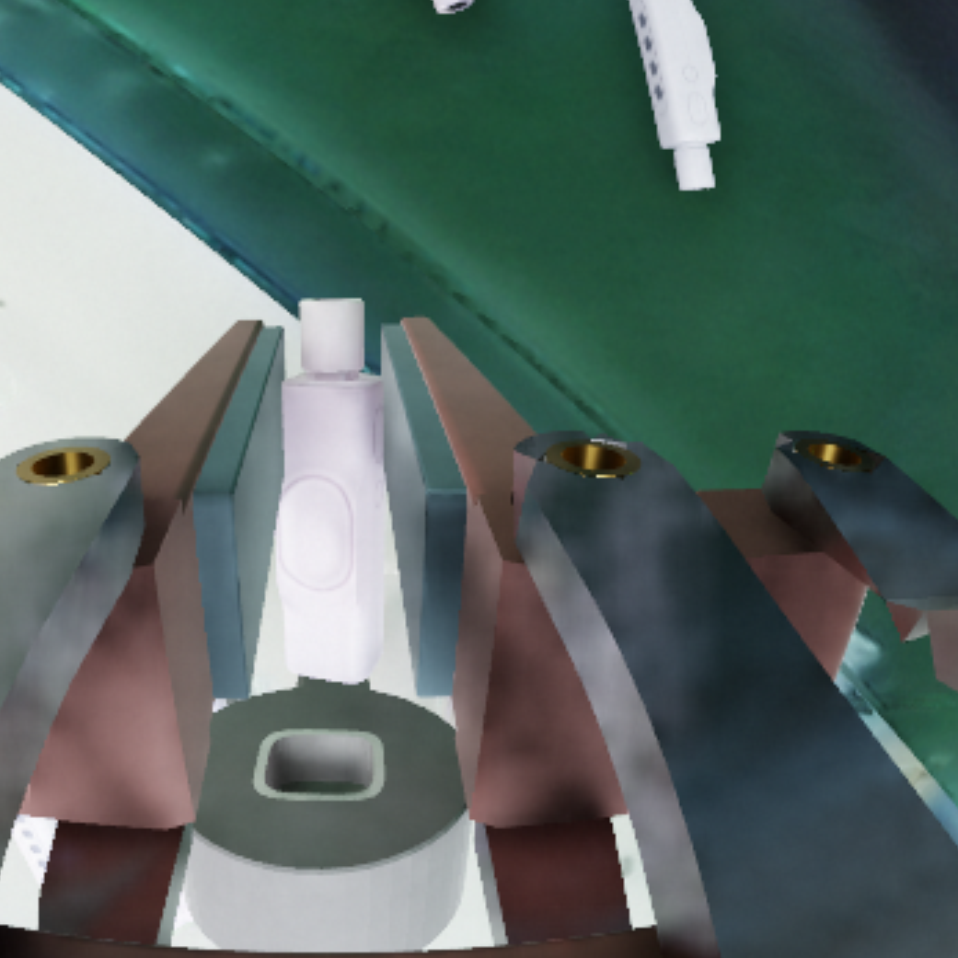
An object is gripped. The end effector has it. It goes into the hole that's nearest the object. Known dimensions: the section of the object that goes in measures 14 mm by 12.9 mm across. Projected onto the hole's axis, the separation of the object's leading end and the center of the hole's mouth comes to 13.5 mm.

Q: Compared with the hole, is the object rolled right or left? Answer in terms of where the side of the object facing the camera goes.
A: Left

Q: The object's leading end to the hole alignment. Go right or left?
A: Left

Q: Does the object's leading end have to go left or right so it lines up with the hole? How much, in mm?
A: Left, 2.8 mm

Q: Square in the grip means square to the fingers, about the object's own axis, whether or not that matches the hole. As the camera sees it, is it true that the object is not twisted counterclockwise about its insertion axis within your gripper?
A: Yes

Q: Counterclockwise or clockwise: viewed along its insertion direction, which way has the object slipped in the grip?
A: It has slipped clockwise in the grip.

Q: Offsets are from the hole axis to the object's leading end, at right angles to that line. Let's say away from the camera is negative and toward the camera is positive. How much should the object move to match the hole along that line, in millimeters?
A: +8.9 mm

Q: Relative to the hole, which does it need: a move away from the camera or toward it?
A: toward
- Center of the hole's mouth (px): [320, 763]
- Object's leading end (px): [335, 662]
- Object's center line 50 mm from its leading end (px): [331, 347]
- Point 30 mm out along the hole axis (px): [315, 593]
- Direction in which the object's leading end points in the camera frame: [0.02, 0.97, 0.25]
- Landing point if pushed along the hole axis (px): [336, 731]
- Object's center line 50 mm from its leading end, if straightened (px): [329, 347]
